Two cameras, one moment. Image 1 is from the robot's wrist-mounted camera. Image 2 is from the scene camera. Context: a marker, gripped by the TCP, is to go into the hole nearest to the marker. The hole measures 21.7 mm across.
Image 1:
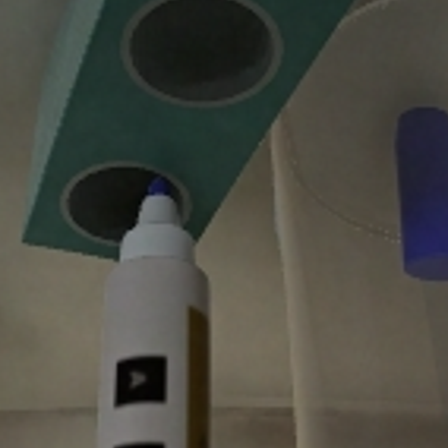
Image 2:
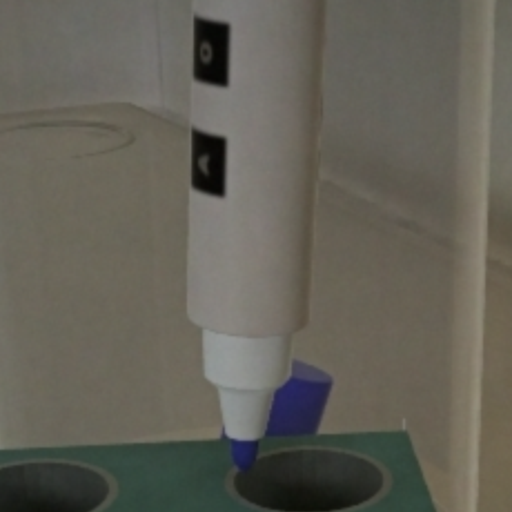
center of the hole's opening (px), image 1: [125, 206]
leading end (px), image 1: [159, 180]
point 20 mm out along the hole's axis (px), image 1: [122, 287]
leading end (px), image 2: [243, 470]
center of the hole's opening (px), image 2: [308, 480]
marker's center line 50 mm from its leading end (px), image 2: [256, 124]
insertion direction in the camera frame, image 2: [0.01, 0.90, 0.44]
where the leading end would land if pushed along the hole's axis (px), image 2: [243, 473]
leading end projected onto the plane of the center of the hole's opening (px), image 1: [159, 178]

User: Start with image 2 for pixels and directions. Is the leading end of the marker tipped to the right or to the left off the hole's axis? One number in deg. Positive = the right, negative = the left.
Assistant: -4

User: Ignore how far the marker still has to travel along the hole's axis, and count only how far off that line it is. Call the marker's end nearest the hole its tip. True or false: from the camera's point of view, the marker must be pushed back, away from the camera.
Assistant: False
